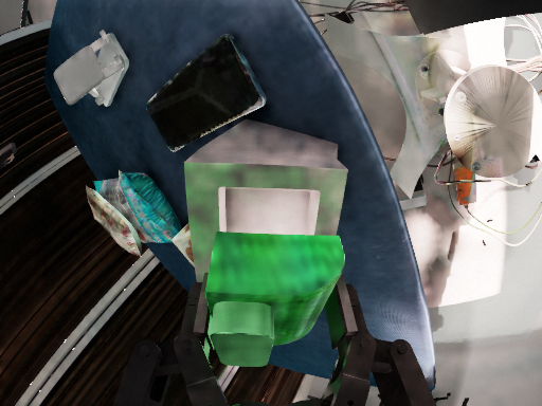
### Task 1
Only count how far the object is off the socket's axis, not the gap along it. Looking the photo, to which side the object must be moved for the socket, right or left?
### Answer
Left
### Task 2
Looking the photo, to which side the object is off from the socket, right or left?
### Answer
Right
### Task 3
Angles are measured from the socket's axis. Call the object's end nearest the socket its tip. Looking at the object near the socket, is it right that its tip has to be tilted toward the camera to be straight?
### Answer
No
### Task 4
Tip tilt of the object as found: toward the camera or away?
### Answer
As found, the tip is tilted 15° toward the camera.
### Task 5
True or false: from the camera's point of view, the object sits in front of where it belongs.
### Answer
False
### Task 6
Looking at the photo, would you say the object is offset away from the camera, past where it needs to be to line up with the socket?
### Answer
Yes
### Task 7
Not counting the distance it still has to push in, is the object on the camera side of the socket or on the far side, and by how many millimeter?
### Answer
On the far side, 4 mm.
